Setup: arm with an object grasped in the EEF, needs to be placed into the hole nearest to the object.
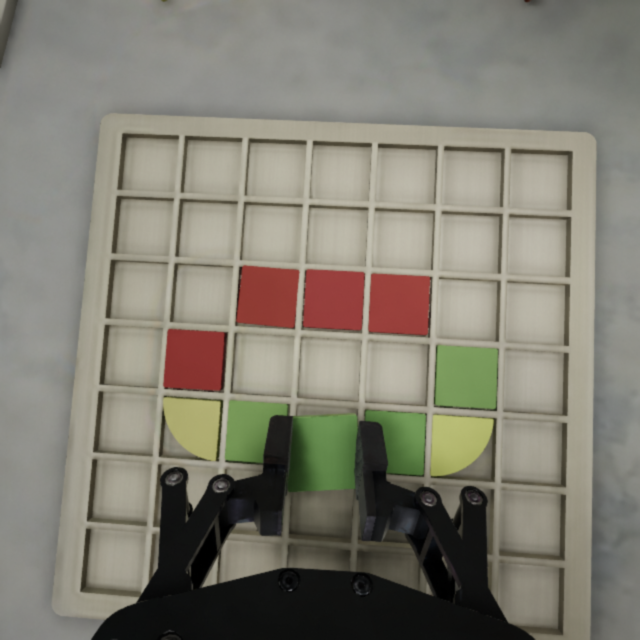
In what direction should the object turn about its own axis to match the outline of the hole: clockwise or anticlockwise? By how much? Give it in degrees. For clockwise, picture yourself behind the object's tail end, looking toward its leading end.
5.7 degrees clockwise
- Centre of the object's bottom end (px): (322, 450)
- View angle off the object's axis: 14.5 degrees
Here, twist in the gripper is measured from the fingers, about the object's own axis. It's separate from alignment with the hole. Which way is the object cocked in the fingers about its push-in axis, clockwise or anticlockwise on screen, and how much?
anticlockwise, 6.4°
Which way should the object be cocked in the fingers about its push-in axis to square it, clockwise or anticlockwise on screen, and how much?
clockwise, 6.4°
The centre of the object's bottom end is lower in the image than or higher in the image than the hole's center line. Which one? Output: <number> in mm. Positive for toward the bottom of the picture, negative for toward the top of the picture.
-2
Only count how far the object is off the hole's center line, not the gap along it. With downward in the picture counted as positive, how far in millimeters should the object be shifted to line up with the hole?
+2 mm
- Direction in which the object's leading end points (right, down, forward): [-0.03, 0.07, 1.00]
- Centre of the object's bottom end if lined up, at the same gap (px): (323, 454)
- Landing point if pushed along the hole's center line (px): (324, 434)
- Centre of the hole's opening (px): (325, 438)
